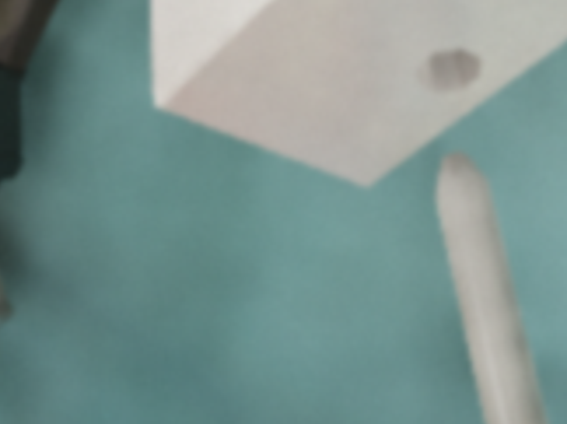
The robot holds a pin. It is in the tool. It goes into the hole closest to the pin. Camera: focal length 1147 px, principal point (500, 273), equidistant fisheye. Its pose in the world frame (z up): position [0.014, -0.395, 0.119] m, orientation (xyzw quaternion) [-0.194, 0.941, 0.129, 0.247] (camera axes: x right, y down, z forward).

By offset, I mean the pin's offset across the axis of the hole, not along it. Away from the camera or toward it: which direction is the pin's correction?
Toward the camera.
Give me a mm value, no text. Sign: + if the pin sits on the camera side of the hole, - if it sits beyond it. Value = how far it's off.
-4
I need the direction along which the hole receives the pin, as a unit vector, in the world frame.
[0.72, -0.55, -0.42]
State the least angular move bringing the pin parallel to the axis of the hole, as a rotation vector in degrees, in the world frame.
[-1, 0, -1]
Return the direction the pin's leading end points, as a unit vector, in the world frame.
[0.73, -0.53, -0.43]
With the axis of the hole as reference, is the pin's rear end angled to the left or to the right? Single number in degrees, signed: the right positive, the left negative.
1
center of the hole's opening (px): (448, 71)
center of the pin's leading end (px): (454, 157)
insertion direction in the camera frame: [-0.20, -0.86, 0.47]
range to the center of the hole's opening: 11.3 cm
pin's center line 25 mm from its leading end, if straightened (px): (506, 389)
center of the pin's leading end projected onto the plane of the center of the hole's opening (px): (441, 100)
